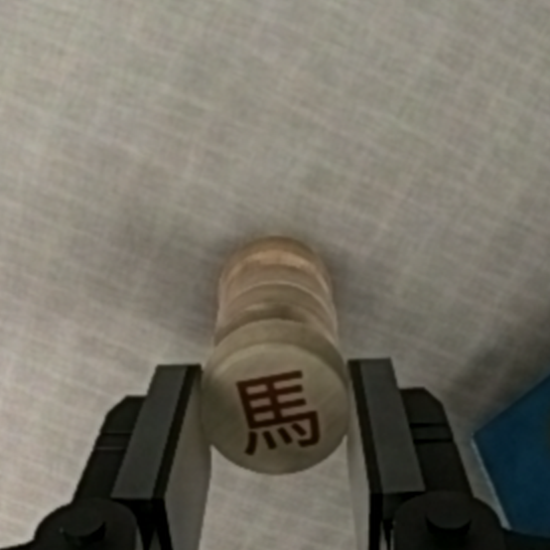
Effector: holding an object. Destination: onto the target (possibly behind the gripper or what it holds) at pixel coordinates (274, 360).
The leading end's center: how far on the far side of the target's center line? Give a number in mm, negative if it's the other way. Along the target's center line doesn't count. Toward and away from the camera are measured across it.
-6
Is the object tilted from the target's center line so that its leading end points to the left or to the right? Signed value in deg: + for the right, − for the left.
0
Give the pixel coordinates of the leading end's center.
(276, 382)
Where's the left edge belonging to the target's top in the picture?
(211, 359)
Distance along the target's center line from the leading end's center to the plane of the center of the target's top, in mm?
18 mm
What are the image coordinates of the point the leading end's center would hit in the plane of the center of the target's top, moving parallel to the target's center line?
(277, 334)
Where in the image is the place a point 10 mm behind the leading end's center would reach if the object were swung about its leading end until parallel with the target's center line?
(275, 415)
